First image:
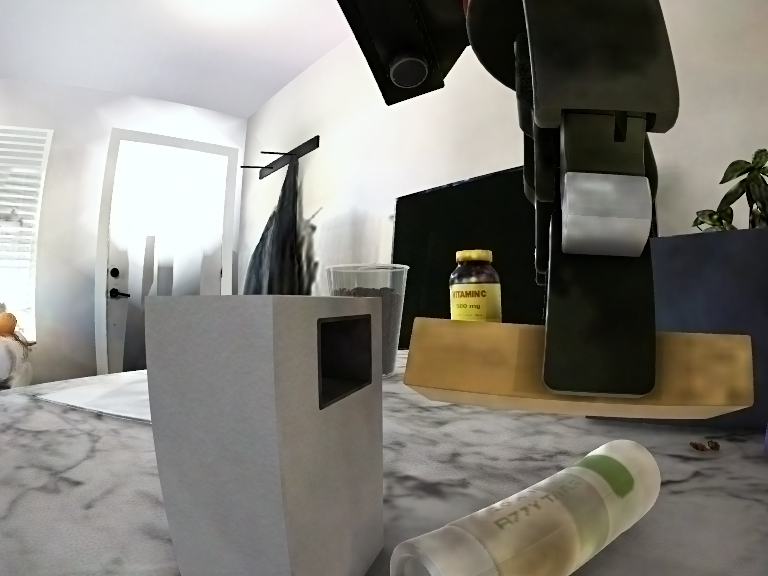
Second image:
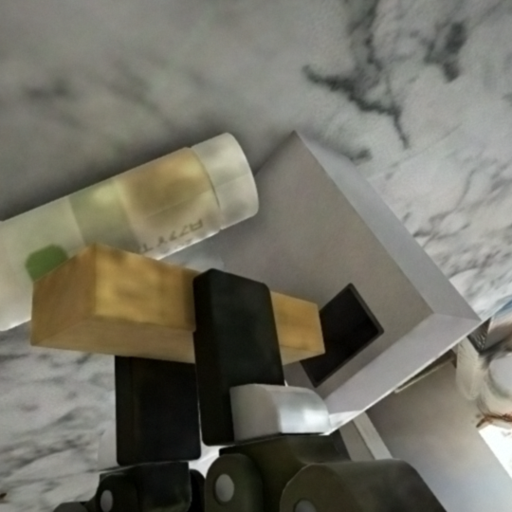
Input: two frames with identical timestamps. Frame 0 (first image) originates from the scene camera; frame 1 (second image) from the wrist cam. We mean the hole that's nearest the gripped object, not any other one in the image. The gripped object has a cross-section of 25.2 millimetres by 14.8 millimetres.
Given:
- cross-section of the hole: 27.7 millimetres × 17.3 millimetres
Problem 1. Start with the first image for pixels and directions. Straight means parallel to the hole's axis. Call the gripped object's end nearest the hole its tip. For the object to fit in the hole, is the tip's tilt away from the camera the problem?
Yes
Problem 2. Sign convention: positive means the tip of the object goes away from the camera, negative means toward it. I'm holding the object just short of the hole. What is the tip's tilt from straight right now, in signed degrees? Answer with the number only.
2
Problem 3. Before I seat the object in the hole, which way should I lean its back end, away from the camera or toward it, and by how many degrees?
Away from the camera, by 2 degrees.
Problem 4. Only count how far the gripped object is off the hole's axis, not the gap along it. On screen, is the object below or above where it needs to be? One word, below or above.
below
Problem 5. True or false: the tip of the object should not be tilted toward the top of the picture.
True
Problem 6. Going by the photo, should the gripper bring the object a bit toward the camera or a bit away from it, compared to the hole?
A bit toward the camera, 5 mm.
